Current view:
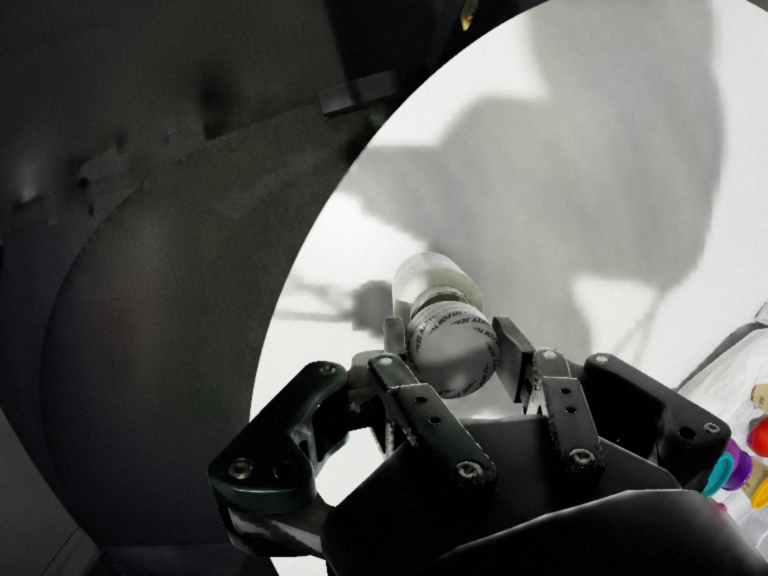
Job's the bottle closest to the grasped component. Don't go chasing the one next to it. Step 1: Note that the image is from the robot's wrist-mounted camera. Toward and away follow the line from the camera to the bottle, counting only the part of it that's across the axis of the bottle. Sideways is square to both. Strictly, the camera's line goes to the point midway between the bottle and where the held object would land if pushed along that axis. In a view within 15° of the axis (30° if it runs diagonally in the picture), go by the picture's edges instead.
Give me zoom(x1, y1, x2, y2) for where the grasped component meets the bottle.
zoom(380, 250, 560, 430)
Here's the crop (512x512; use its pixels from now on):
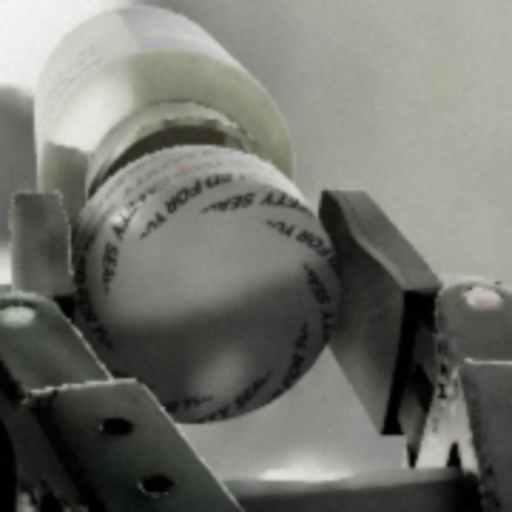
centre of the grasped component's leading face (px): x=188, y=257
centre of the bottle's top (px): x=186, y=217
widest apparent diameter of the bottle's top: 206 px
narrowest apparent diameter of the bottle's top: 191 px
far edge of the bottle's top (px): x=223, y=303
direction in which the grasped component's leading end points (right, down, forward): [-0.02, -0.29, 0.96]
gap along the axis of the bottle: 7 mm
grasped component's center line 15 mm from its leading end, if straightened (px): x=203, y=294
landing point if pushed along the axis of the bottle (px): x=182, y=243
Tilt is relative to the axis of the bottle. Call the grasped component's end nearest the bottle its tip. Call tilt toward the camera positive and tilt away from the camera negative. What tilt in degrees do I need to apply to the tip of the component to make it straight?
-4°
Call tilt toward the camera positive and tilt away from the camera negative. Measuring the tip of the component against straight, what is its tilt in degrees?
+4°
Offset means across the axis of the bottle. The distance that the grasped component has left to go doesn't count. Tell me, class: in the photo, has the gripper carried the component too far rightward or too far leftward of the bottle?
It has carried it too far leftward.
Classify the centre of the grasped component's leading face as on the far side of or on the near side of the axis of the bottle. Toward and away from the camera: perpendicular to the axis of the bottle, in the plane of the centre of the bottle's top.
far side
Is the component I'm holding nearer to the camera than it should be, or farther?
It's farther than it should be.
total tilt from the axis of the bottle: 4 deg
